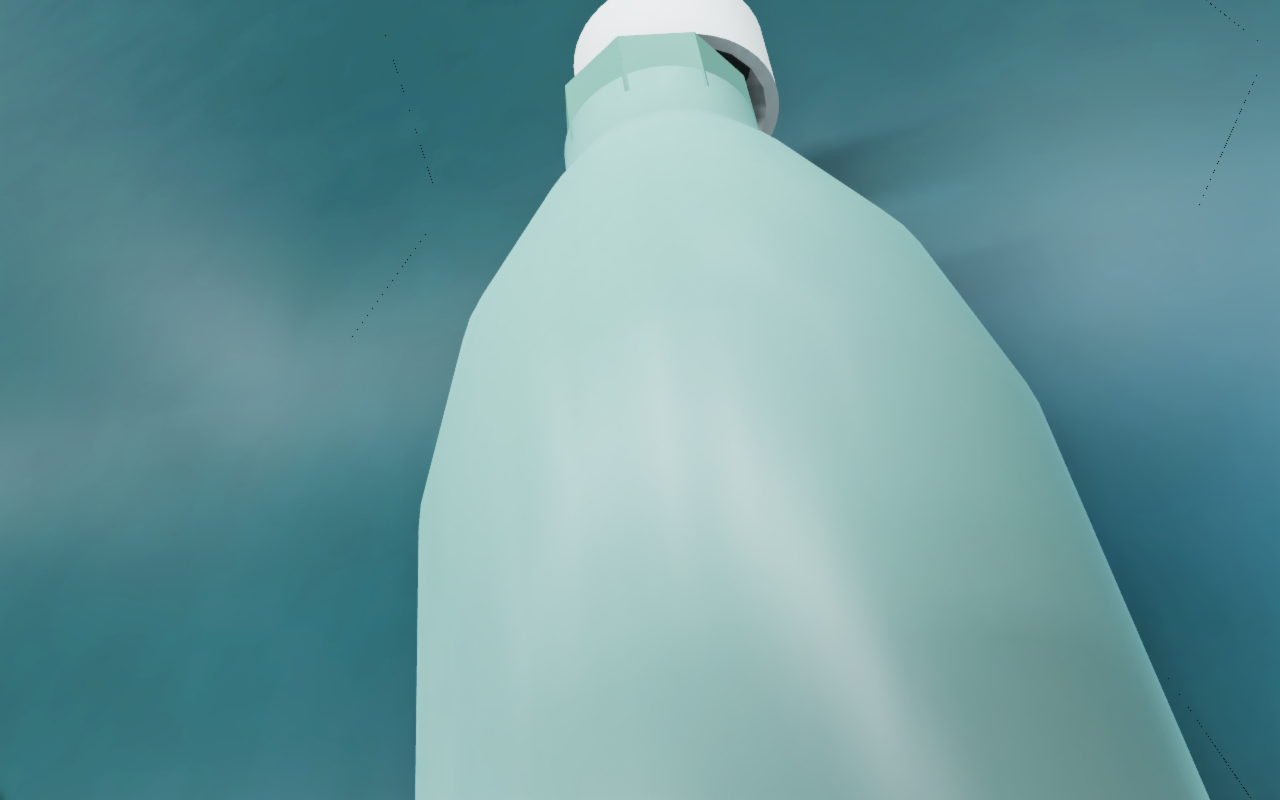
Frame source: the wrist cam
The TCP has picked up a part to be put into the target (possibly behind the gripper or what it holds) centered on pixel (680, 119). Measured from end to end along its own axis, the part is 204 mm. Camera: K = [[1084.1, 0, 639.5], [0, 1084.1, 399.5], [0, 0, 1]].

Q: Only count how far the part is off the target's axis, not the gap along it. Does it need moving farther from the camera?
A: Yes.
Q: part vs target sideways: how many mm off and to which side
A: 3.4 mm, left
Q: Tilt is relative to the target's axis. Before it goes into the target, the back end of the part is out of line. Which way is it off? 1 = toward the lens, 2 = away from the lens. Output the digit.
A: 1
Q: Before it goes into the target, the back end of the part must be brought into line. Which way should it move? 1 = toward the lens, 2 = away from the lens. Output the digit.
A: 2
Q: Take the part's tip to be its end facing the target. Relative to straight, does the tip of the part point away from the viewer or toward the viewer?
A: away
